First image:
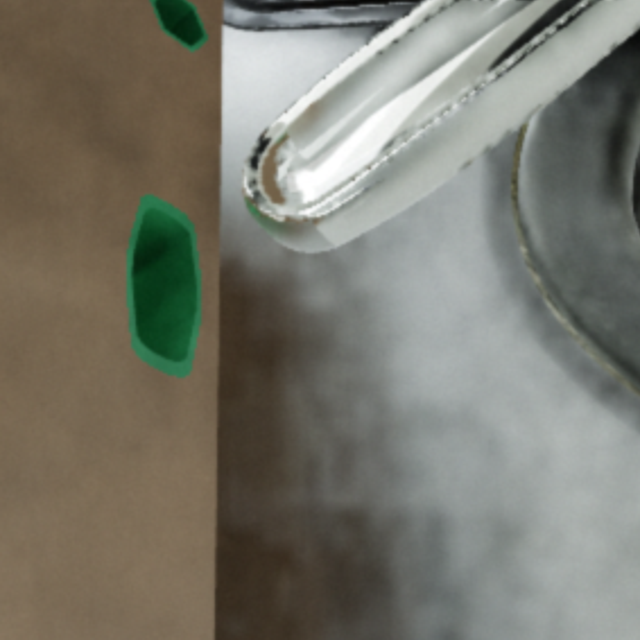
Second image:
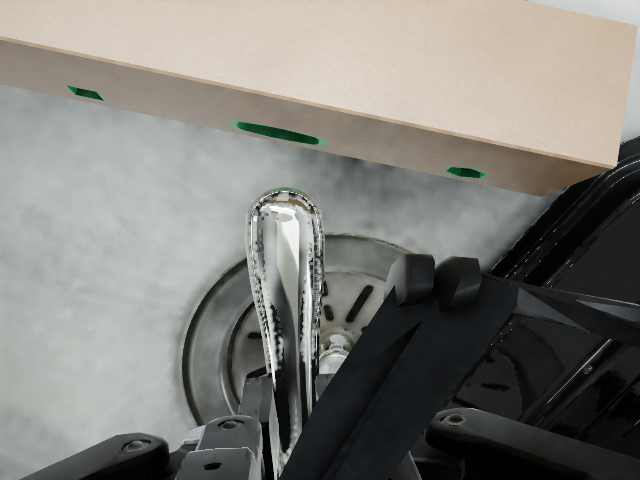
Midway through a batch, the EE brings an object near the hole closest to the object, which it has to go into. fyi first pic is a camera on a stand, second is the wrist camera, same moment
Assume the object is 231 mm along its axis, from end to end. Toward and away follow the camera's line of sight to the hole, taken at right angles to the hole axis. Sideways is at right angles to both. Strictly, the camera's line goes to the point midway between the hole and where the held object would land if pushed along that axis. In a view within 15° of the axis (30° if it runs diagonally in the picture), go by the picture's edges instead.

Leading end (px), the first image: (256, 216)
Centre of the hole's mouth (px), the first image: (165, 282)
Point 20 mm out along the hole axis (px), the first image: (288, 200)
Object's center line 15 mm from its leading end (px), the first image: (370, 133)
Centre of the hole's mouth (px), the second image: (278, 133)
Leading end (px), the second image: (282, 186)
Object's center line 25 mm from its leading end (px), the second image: (287, 281)
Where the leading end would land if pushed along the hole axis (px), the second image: (292, 138)
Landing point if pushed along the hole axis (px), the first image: (181, 266)
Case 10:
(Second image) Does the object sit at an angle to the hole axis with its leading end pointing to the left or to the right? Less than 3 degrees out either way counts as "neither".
Left
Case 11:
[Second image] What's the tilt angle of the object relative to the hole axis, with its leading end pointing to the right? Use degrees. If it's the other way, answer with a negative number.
-15.0
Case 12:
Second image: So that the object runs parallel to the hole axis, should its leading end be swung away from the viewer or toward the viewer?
Away
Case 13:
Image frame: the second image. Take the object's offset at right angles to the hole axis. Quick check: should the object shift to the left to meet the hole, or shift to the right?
It should shift to the left.
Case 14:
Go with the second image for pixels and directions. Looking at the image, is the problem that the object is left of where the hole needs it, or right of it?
It's right of it.
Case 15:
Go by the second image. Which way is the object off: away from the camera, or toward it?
away
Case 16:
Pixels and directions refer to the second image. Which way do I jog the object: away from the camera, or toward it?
toward
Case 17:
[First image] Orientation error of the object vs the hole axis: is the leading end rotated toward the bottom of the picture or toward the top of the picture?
Down
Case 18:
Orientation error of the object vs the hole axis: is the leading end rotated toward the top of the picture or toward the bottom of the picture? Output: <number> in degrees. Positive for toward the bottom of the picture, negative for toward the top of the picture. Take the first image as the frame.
2.2
